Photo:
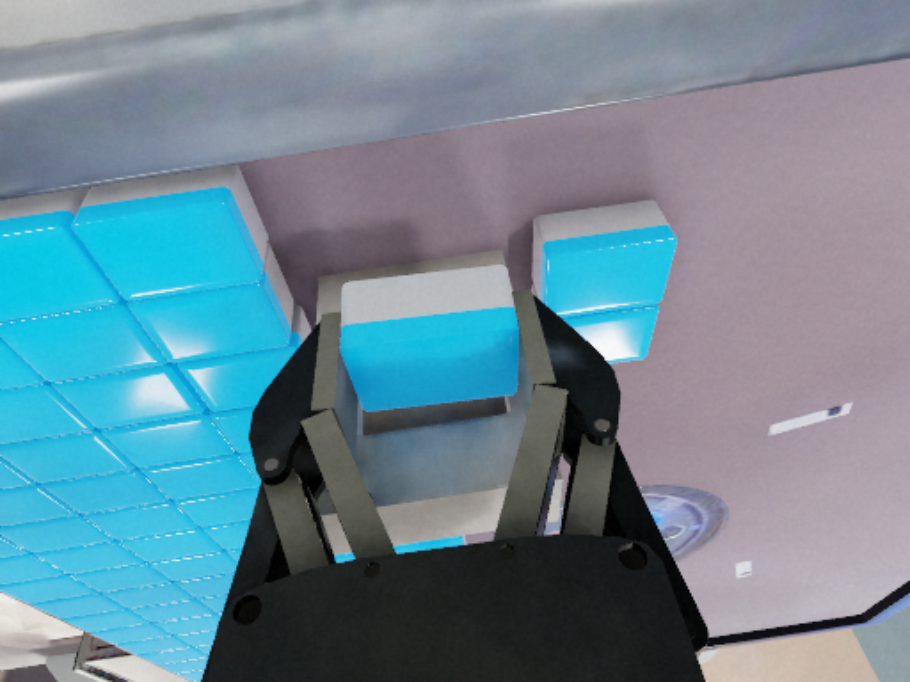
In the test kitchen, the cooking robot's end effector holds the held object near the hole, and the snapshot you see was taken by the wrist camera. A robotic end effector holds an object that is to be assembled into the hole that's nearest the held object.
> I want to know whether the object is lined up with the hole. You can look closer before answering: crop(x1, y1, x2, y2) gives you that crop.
crop(330, 250, 660, 580)
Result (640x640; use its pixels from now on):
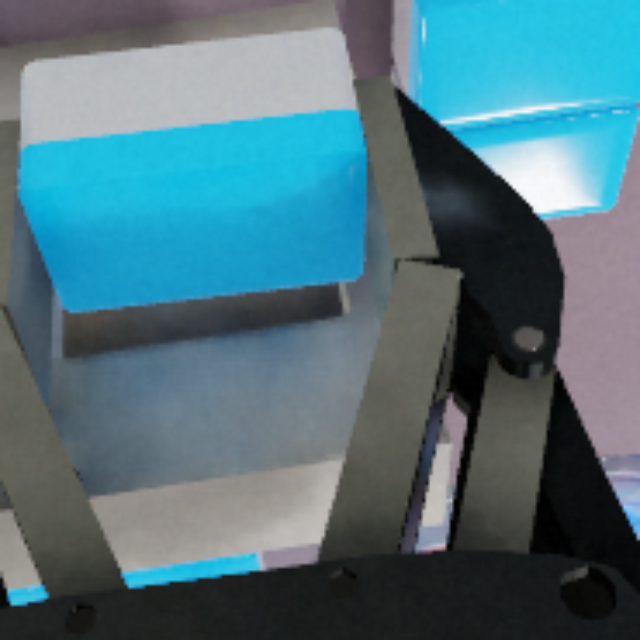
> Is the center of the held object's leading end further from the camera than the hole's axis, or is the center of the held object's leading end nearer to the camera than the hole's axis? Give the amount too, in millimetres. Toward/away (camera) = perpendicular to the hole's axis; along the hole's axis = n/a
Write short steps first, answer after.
Leading end at [208, 235], hole at [193, 272]
Gap along the axis ≈ 8.4 mm
Pushed straight in, it lands at [213, 263]
Its miss has a component of 4.9 px further from the camera
Scale that way ≈ 4.39 px/mm
Offset = 4.9 / 4.39 = 1.1 mm
Final answer: Further, 1.1 mm
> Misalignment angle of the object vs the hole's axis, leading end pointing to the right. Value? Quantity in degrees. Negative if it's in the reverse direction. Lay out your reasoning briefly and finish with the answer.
Leading end at [208, 235]
30 mm back along its center line: [190, 129]
If it were straight, that would be at [186, 118]
The difference has a component of 2.2 px to the right
At about 6.42 px/mm, that's 2.2 / 6.42 = 0.3 mm
Its back end leans asin(0.3 / 30) = 1° that way, so its leading end points to the left
Final answer: -1
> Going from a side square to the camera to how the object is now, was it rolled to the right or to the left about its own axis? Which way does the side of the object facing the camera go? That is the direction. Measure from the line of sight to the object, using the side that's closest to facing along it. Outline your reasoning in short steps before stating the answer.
Across its leading end, its midline runs from [65, 251] to [351, 219]
Square to the camera, that would run from [65, 259] to [349, 212]
So it's rolled about 4° to the left
Final answer: Left
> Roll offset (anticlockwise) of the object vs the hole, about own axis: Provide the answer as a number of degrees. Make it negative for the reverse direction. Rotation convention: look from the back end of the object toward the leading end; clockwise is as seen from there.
-2
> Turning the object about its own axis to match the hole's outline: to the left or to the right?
Right
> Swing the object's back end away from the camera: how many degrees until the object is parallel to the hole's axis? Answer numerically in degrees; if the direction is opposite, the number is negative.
+4
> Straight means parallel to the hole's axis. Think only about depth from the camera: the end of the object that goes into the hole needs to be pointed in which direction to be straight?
Toward the camera
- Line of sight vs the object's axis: 34 degrees
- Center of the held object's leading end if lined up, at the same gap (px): [187, 244]
